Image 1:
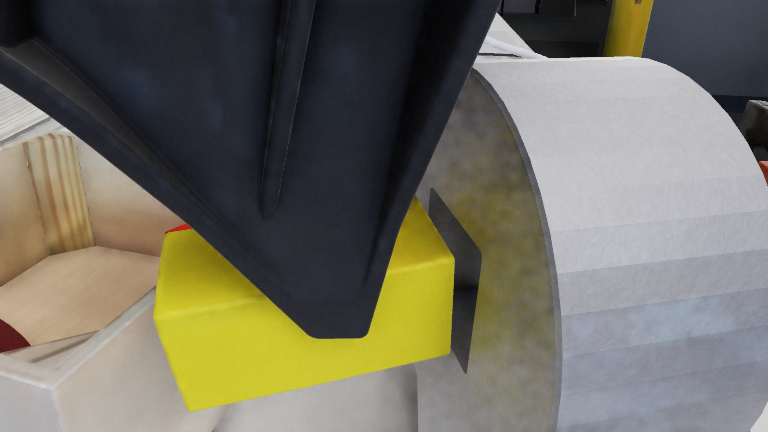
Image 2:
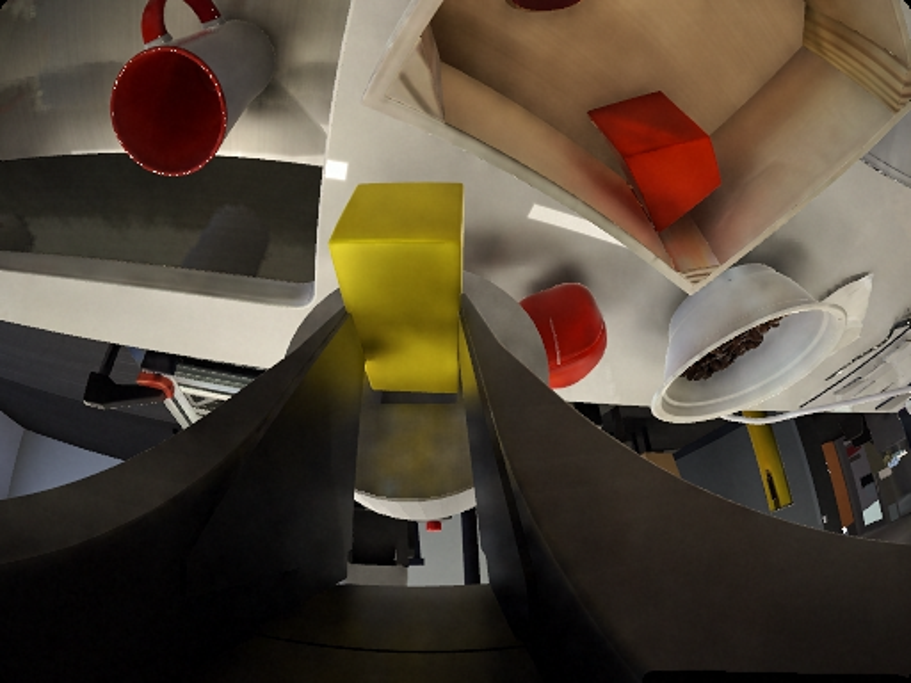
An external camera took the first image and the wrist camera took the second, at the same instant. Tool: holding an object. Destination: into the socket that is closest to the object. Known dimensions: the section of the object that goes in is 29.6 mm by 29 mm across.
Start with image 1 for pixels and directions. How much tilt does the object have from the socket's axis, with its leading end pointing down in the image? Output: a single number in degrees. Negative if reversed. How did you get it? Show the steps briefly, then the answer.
Leading end at (432, 271)
50 mm back along its center line: (220, 312)
If it were straight, that would be at (217, 295)
The difference has a component of 17.4 px down in the image
At about 4.54 px/mm, that's 17.4 / 4.54 = 3.8 mm
Its back end leans asin(3.8 / 50) = 4° that way, so its leading end points up in the image
Answer: -4
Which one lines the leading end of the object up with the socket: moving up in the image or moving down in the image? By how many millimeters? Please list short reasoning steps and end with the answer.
Leading end at (432, 271), socket at (447, 276)
Gap along the axis ≈ 2.6 mm
Pushed straight in, it lands at (443, 270)
Its miss has a component of 6.6 px up in the image
Scale that way ≈ 4.2 px/mm
Offset = 6.6 / 4.2 = 1.6 mm
Answer: down, 1.6 mm
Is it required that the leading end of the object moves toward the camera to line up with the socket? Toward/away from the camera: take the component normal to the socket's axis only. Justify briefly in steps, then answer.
Image 1: leading end at (432, 271), socket at (447, 276)
Image 2: leading end at (418, 357), socket at (410, 362)
Let g be the gap along the axis, d the offset away from image 1's camera, and s the offset downward in image 1
s ≈ -1.6 mm
In image 1 it looks 3.4 mm out along the axis: 0.95 g + 0.32 d = 3.4
In image 2 it looks 3.1 mm across the axis (right is positive): 0.91 d - 0.41 s = 3.1
Solving: g = 2.7 mm, d = 2.7 mm
Answer: yes
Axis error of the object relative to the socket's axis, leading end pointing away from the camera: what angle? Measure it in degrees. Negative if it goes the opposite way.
-2
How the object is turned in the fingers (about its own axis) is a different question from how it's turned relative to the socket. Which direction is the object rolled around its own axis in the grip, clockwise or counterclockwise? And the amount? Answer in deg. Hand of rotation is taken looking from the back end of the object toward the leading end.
clockwise, 5 deg
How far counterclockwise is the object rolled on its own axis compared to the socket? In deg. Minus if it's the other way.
-4
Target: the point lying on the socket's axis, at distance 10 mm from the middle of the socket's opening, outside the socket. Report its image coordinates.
(407, 281)
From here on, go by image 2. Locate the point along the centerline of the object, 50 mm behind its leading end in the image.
(403, 240)
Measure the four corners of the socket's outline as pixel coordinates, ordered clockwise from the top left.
(368, 325), (456, 323), (459, 403), (360, 404)
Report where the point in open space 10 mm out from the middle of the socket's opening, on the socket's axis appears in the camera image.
(407, 346)
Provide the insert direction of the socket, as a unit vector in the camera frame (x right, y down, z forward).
[0.00, 0.56, 0.83]
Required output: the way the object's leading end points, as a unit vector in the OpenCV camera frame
[0.01, 0.62, 0.78]
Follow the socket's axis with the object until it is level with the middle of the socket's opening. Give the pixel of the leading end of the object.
(419, 361)
